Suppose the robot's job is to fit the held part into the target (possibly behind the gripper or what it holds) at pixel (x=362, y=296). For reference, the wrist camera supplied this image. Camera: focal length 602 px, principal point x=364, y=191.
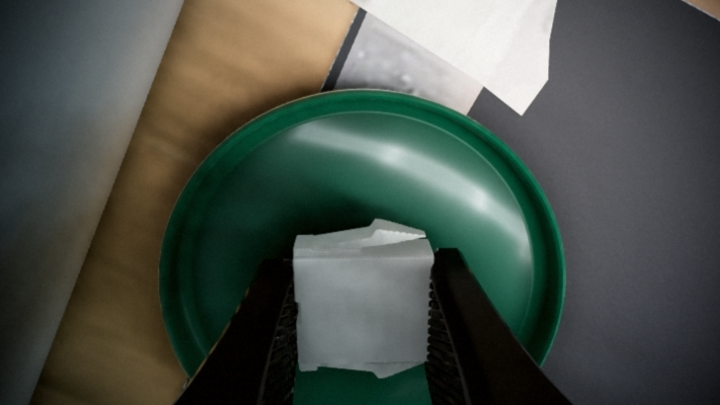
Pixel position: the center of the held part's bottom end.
x=363, y=290
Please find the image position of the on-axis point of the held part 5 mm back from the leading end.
x=364, y=301
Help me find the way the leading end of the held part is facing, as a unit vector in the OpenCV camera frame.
[-0.02, -0.27, 0.96]
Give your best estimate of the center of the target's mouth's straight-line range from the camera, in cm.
13.1 cm
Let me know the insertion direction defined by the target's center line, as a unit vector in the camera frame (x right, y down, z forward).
[-0.02, -0.26, 0.97]
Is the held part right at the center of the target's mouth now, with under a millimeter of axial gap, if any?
No
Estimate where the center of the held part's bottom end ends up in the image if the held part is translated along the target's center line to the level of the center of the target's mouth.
x=363, y=278
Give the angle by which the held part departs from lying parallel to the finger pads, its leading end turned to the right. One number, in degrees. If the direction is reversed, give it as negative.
0.1
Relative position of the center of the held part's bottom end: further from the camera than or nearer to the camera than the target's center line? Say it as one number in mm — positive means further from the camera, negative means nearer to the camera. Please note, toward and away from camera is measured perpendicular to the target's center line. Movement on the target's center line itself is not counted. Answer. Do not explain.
-4
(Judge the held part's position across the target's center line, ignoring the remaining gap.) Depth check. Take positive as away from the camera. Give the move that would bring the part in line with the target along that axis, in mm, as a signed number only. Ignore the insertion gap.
+4
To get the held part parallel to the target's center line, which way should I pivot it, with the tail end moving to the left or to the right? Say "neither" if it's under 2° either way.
neither
